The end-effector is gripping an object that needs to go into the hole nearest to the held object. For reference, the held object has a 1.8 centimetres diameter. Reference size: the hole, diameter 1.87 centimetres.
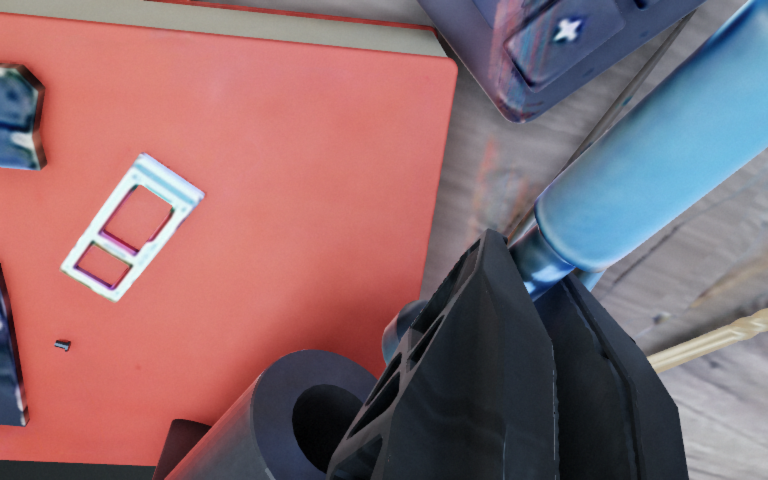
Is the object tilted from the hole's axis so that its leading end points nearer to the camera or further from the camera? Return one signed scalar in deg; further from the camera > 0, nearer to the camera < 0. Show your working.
Leading end at [422, 358]
50 mm back along its center line: [634, 182]
If it were straight, that would be at [636, 173]
The difference has a component of 7.2 px nearer to the camera
At about 2.15 px/mm, that's 7.2 / 2.15 = 3.3 mm
Its rear end leans asin(3.3 / 50) = 4° that way, so its leading end points further from the camera
Answer: 4

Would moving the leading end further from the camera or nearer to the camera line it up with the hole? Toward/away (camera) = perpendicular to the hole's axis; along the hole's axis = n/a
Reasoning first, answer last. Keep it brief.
Leading end at [422, 358], hole at [337, 429]
Gap along the axis ≈ 17.9 mm
Pushed straight in, it lands at [367, 405]
Its miss has a component of 39.2 px further from the camera
Scale that way ≈ 3.92 px/mm
Offset = 39.2 / 3.92 = 10.0 mm
Answer: nearer

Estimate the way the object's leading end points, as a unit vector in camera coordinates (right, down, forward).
[-0.53, 0.58, 0.62]

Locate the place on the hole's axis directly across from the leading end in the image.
[393, 382]

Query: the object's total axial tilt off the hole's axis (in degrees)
4°
